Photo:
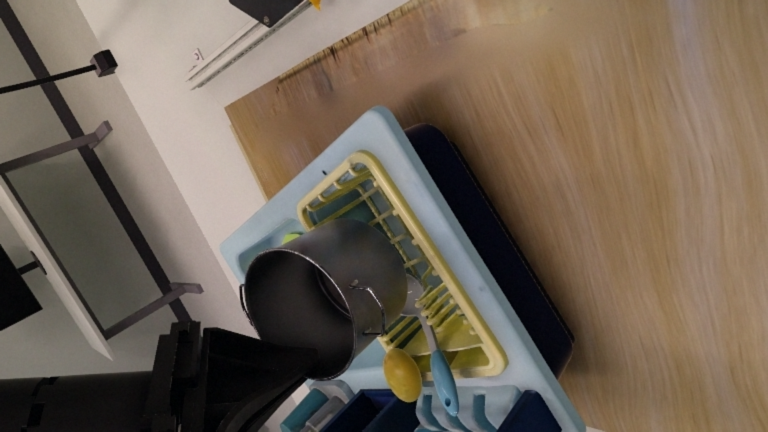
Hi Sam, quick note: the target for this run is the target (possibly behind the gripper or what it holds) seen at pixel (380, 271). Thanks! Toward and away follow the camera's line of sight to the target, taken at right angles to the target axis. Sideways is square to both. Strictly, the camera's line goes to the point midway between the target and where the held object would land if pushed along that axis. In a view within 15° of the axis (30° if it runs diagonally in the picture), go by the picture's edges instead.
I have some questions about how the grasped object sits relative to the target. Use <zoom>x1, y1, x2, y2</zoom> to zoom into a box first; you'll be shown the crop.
<zoom>260, 92, 600, 432</zoom>
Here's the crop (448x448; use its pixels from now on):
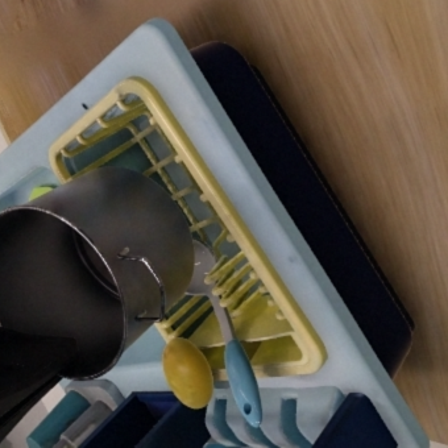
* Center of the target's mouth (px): [158, 236]
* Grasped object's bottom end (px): [129, 238]
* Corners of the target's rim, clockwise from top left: [49, 158], [133, 86], [296, 333], [177, 351]
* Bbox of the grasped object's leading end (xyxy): [70, 166, 195, 306]
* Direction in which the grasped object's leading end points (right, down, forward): [0.52, -0.30, 0.80]
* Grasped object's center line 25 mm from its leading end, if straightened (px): [98, 261]
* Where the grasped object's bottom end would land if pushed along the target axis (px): [146, 225]
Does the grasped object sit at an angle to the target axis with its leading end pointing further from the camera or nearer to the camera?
Further
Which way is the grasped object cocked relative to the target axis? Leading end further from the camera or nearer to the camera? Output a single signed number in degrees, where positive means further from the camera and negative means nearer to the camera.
16
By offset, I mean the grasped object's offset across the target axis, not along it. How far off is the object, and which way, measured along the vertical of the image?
9 mm toward the top
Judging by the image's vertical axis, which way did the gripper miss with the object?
Up
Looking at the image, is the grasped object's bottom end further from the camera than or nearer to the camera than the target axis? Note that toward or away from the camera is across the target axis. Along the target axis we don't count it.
Further
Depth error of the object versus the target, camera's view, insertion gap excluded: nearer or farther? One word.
farther
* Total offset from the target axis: 10 mm
